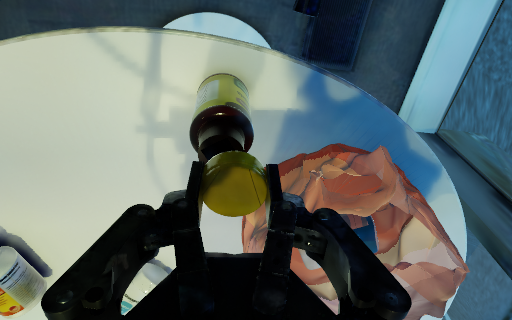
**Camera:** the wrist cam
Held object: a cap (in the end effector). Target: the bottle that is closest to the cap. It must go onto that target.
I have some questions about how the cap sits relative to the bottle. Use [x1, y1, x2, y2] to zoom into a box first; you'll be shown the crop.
[160, 90, 290, 220]
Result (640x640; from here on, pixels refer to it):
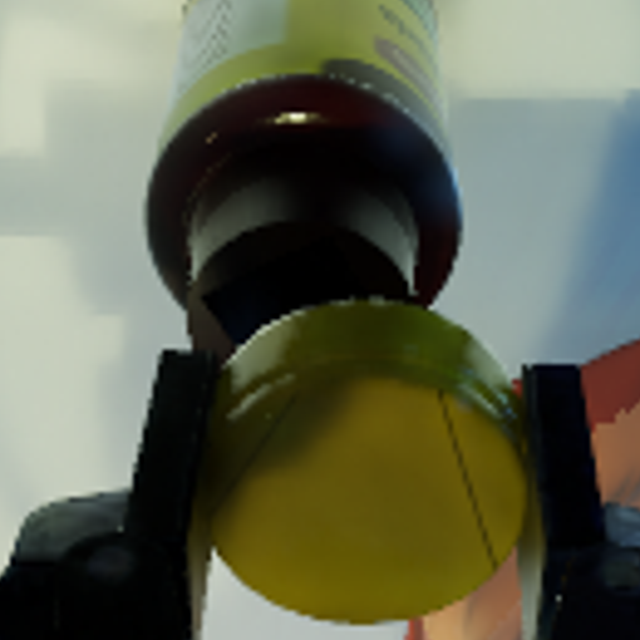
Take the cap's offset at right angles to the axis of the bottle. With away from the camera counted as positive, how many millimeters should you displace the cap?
1.7 mm
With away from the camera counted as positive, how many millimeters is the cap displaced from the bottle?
-1.7 mm
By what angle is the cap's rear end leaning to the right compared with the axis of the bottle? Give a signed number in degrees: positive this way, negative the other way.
-1
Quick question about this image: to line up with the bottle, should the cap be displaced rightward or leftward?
It should be displaced leftward.
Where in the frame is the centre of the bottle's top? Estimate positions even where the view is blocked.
(301, 321)
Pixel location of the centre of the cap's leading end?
(365, 429)
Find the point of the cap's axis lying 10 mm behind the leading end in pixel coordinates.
(365, 479)
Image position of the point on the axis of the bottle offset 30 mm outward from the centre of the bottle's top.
(297, 448)
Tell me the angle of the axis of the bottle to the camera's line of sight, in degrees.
33
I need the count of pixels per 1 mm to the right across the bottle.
7.0
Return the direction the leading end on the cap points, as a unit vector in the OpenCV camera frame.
[-0.06, -0.57, 0.82]
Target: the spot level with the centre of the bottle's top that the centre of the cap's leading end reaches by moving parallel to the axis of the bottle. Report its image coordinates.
(362, 311)
